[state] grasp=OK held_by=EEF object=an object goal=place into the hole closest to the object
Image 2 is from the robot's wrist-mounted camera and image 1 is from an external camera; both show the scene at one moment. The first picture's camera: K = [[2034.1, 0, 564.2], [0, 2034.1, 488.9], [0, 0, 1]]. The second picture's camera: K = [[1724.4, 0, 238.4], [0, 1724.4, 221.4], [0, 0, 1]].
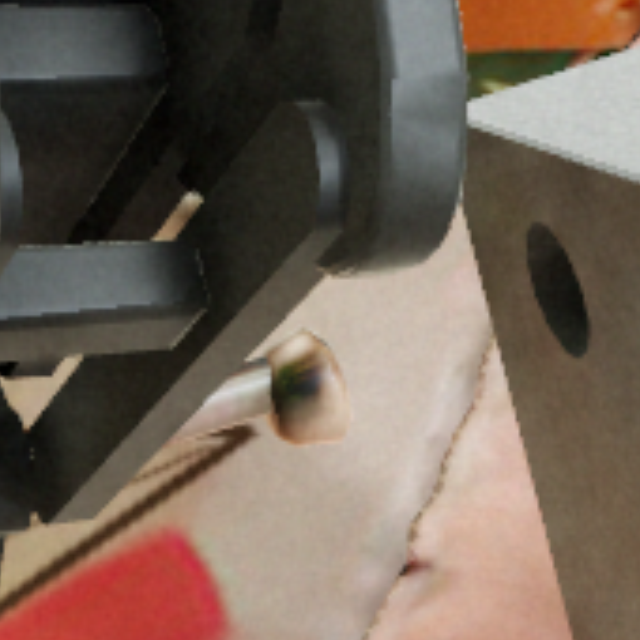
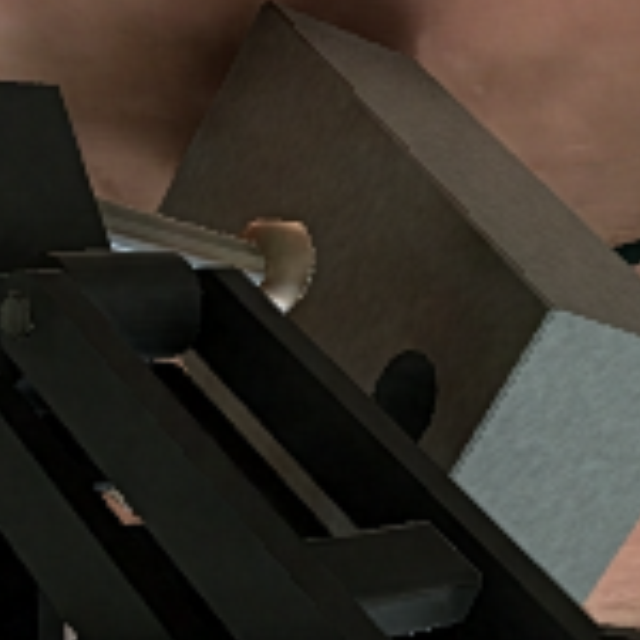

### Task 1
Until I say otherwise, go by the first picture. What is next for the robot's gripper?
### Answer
Shift the object 0.1 cm toward the top of the picture and 0.9 cm nearer to the camera. Then guide it straight in.

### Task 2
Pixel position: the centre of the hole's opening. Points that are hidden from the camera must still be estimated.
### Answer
(557, 290)

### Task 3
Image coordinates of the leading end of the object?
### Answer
(334, 380)

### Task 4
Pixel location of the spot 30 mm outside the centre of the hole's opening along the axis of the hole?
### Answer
(178, 425)

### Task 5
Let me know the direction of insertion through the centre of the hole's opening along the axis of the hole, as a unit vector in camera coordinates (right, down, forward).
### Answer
[0.89, -0.35, 0.29]

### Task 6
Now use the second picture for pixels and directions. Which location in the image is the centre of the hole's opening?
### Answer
(402, 402)

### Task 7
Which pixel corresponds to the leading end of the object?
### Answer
(291, 272)

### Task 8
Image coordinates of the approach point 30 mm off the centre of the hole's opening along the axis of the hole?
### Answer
(139, 327)

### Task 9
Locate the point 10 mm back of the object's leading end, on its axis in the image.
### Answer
(202, 246)

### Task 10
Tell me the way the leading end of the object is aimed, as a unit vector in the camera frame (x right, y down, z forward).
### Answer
[0.83, 0.25, 0.51]

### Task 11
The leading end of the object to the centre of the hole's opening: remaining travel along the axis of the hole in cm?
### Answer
1.6 cm

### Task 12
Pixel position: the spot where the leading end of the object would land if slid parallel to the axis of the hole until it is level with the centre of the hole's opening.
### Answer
(428, 315)

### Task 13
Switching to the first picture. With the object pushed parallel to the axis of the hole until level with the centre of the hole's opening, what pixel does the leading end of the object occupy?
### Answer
(526, 311)
